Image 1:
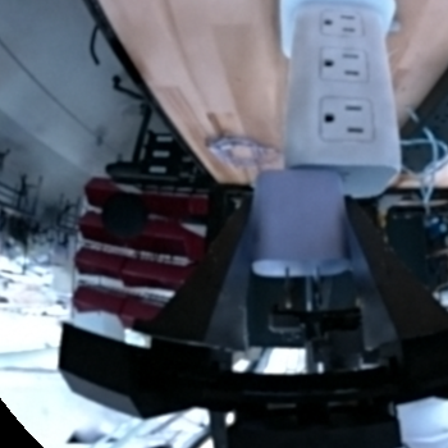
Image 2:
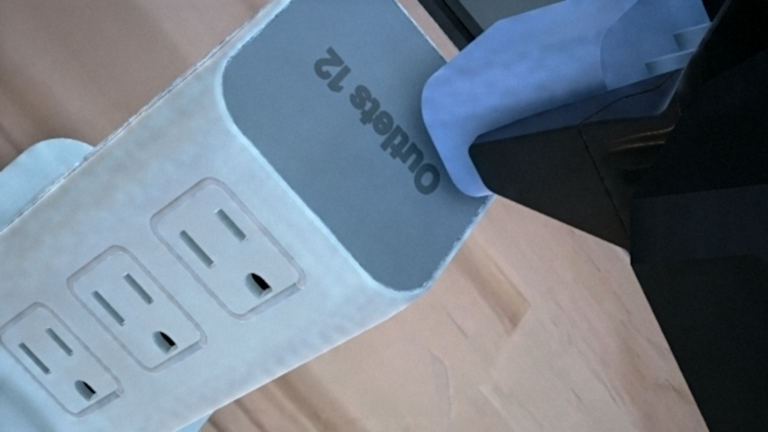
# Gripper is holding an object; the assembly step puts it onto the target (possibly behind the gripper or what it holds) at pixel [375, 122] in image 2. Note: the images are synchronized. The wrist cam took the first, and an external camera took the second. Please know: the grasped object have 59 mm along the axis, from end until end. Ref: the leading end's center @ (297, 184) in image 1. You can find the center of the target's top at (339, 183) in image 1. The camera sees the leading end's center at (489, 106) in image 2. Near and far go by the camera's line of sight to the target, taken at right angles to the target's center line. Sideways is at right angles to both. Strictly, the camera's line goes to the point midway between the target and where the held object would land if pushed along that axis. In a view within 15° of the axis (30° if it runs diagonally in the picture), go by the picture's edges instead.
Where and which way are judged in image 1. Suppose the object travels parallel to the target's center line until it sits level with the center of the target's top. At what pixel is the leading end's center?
(298, 173)
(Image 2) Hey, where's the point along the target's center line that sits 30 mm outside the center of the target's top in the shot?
(474, 54)
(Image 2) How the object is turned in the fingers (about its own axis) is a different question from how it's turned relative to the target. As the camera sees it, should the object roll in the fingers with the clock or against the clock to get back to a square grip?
against the clock
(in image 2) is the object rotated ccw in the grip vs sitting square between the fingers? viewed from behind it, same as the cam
no
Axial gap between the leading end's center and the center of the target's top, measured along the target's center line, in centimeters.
0.60 cm
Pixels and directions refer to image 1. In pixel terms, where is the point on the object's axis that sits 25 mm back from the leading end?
(299, 231)
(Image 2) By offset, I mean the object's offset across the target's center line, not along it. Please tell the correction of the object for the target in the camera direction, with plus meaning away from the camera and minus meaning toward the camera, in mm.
-25.3 mm
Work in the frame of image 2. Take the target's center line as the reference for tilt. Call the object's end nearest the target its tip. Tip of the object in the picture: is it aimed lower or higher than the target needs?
higher
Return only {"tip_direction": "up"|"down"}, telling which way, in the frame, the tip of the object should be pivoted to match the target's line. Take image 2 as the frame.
{"tip_direction": "down"}
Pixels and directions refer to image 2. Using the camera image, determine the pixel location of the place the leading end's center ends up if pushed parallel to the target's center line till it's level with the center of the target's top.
(471, 118)
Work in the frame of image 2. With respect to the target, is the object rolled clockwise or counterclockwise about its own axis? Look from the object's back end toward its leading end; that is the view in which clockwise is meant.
Clockwise
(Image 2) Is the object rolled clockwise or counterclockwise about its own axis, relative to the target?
Clockwise
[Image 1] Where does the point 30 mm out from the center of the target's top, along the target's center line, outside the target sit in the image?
(340, 236)
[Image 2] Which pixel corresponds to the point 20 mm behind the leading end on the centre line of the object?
(567, 86)
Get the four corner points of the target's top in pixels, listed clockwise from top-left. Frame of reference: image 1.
(281, 161), (408, 164), (377, 197), (287, 196)
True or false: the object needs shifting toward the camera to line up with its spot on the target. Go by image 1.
False
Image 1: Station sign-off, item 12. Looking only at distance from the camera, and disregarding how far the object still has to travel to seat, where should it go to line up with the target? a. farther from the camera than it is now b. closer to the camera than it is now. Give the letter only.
a
